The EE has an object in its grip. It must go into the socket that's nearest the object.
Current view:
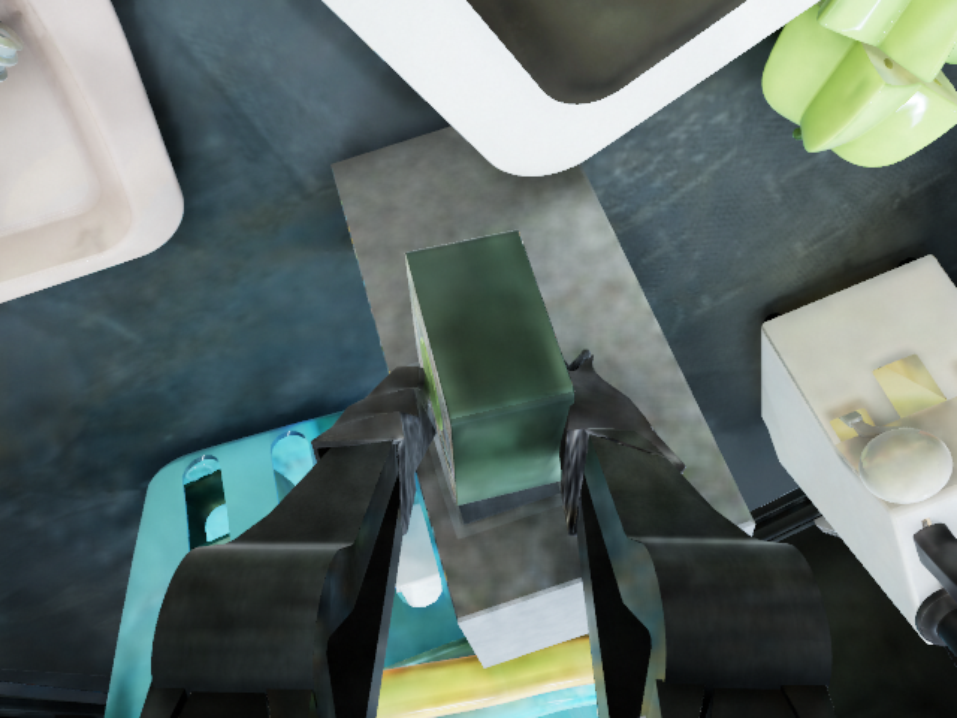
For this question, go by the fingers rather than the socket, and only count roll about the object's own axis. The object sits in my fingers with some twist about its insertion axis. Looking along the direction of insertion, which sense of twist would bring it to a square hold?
Clockwise
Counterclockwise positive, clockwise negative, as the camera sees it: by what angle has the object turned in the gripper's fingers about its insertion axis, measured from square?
15°
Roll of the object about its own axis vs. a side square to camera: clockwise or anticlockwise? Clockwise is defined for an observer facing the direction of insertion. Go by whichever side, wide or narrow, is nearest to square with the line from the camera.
Anticlockwise
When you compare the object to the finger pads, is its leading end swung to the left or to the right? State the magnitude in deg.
0°
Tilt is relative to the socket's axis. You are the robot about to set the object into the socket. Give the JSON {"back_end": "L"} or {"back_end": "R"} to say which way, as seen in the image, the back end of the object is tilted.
{"back_end": "R"}
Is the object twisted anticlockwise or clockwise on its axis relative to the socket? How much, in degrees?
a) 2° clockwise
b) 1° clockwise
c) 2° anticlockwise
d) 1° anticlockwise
a
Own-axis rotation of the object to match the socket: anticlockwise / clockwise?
Anticlockwise
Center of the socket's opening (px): [487, 428]
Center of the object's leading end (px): [486, 416]
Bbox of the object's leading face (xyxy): [417, 333, 561, 508]
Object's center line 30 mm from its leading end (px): [486, 339]
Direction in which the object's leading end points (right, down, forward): [0.01, 0.52, 0.86]
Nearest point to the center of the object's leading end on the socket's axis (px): [484, 417]
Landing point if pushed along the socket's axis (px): [489, 427]
